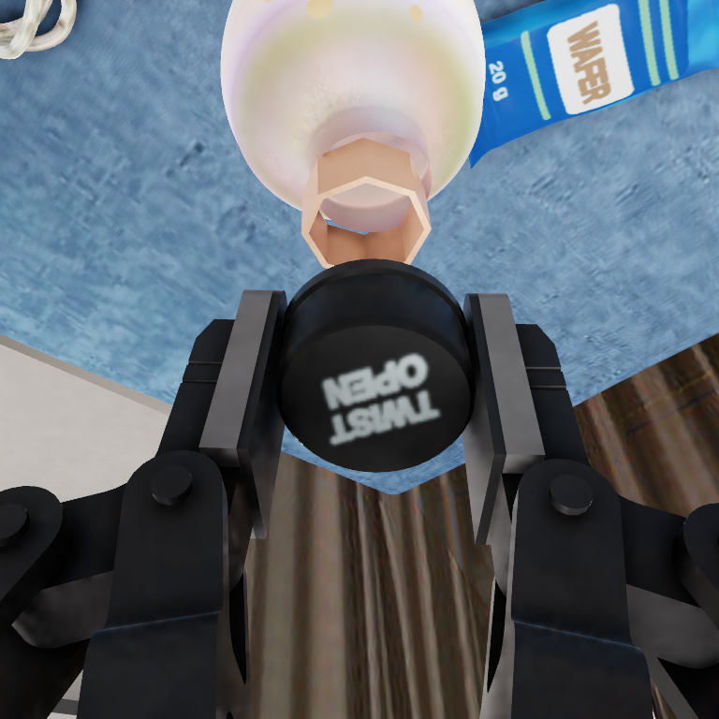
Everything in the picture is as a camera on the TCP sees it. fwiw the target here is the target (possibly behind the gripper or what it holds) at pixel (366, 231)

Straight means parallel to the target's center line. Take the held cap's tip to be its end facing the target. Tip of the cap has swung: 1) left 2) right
2
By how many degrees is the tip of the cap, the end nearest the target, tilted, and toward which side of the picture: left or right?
3° to the right
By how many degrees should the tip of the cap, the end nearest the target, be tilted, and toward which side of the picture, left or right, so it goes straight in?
3° to the left
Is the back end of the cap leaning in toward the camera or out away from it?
toward
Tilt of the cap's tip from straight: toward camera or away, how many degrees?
Away, 16°
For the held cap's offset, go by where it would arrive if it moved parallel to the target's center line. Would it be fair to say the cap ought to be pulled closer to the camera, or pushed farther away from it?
pushed
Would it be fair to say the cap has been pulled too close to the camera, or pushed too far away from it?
pulled
